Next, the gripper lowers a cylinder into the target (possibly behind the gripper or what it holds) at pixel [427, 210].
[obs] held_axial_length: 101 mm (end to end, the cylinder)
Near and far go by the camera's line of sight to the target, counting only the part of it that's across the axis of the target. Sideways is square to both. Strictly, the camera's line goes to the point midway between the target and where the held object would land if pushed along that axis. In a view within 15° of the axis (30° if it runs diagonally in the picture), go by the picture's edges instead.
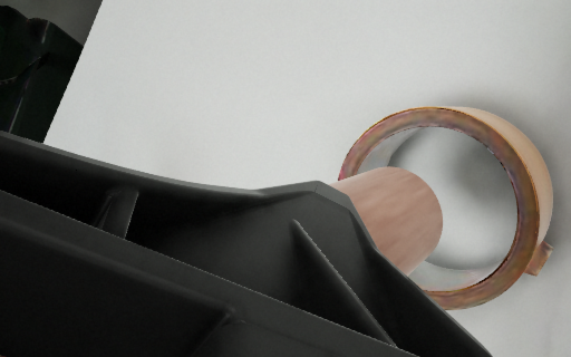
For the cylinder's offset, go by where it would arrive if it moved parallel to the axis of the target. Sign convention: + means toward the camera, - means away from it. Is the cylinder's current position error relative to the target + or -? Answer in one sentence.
The error is -.

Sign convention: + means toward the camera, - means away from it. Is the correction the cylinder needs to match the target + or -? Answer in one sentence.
The correction is +.

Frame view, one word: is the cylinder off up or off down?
up
